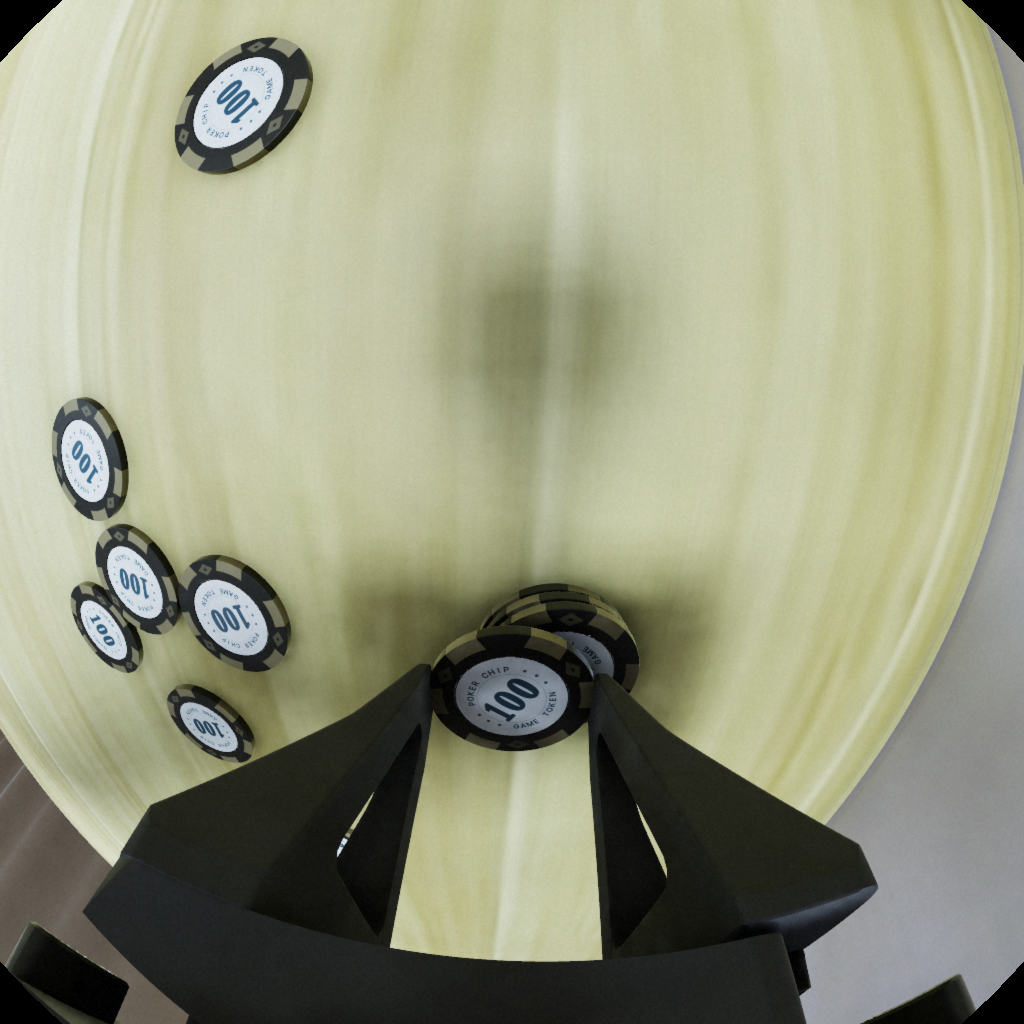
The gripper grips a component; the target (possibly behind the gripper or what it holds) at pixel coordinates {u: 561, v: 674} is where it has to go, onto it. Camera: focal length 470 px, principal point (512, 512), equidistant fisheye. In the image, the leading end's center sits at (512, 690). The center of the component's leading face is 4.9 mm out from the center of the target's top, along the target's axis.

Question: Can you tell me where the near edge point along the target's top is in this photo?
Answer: (562, 607)
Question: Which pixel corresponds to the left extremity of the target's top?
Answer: (480, 675)
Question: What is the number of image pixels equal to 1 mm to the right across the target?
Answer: 4.0
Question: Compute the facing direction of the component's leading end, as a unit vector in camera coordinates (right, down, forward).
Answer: [0.03, -0.37, 0.93]
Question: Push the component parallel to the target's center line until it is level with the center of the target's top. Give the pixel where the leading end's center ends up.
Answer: (512, 677)
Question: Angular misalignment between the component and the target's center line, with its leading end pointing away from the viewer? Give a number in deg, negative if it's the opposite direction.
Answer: 0
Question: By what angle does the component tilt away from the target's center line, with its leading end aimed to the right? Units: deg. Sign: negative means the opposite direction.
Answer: 0
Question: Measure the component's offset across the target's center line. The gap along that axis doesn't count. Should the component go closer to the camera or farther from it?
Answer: Closer
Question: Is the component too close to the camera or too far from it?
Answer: Too far
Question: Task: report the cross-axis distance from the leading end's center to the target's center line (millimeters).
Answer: 12.2
